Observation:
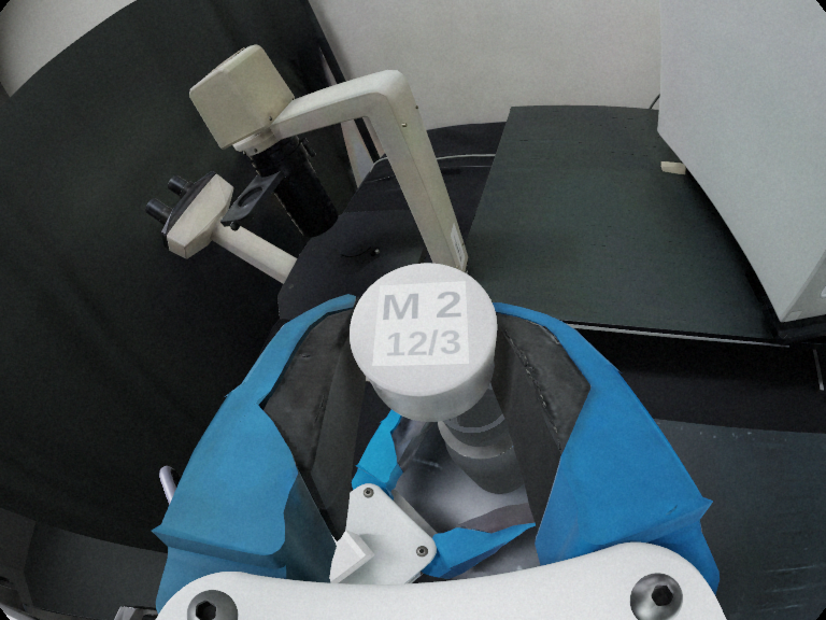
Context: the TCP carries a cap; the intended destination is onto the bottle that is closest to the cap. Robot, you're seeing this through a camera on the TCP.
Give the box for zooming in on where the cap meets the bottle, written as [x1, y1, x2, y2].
[370, 270, 580, 480]
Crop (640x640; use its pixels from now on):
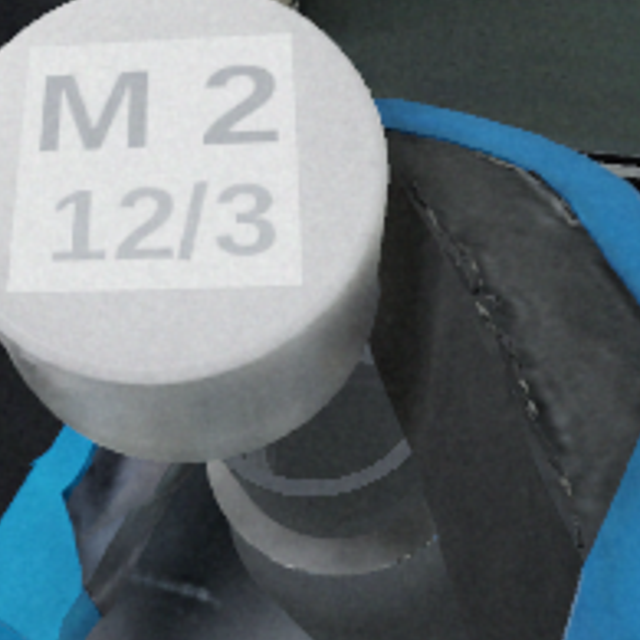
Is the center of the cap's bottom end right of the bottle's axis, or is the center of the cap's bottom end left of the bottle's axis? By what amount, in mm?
left, 9.2 mm
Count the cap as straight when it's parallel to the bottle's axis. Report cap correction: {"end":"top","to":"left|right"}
{"end":"top","to":"left"}
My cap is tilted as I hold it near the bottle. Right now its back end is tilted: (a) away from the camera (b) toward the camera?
b
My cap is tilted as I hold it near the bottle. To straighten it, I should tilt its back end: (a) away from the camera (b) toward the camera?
a
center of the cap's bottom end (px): [187, 274]
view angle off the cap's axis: 22.4°
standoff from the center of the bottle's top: 36.5 mm
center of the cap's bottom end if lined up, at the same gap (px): [268, 245]
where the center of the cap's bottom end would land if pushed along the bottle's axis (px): [254, 396]
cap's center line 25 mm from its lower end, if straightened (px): [115, 144]
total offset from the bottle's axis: 9.2 mm
